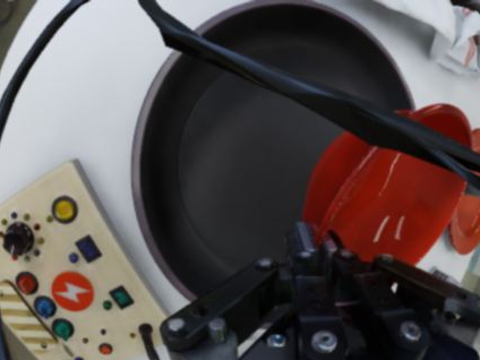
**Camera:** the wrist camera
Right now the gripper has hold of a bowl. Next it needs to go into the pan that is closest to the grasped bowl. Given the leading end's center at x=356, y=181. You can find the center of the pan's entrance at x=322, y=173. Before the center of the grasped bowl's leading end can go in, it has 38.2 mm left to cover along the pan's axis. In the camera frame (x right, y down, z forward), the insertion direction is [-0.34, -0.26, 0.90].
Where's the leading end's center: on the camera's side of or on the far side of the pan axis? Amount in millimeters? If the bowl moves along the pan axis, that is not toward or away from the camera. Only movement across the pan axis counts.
Far side, 4.2 mm

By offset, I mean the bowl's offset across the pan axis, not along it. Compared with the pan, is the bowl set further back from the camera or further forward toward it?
Further back

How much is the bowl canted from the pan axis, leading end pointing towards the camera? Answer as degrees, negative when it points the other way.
6.9

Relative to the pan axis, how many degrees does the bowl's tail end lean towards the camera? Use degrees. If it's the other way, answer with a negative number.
-6.9

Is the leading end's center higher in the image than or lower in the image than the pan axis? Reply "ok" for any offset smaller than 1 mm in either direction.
ok

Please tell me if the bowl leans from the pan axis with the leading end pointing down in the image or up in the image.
Up
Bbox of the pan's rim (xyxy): [142, 4, 419, 323]
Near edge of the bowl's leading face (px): x=311, y=173
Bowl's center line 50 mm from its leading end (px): x=402, y=218
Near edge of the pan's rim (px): x=142, y=140
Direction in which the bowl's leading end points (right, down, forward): [-0.37, -0.56, 0.74]
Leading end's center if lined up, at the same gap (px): x=352, y=180
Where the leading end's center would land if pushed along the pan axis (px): x=326, y=174
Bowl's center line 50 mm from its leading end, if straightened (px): x=406, y=194
